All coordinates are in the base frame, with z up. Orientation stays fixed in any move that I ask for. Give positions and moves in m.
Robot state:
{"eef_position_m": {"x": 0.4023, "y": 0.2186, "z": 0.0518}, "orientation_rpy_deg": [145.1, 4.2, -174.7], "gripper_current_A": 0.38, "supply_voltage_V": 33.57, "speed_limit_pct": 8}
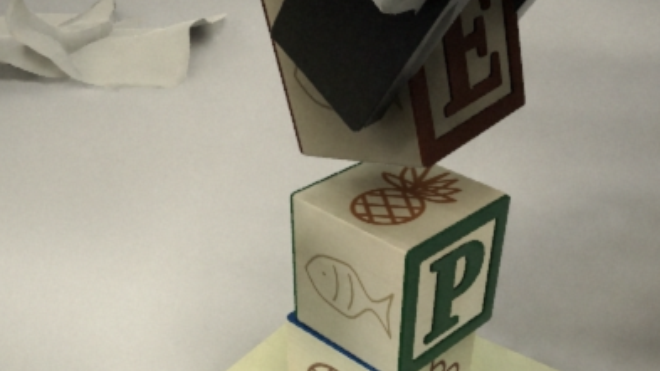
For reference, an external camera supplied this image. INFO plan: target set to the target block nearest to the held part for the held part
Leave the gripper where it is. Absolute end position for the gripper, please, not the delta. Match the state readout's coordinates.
{"x": 0.4023, "y": 0.2186, "z": 0.0518}
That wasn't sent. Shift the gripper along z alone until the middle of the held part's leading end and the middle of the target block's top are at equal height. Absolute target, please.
{"x": 0.4023, "y": 0.2186, "z": 0.0409}
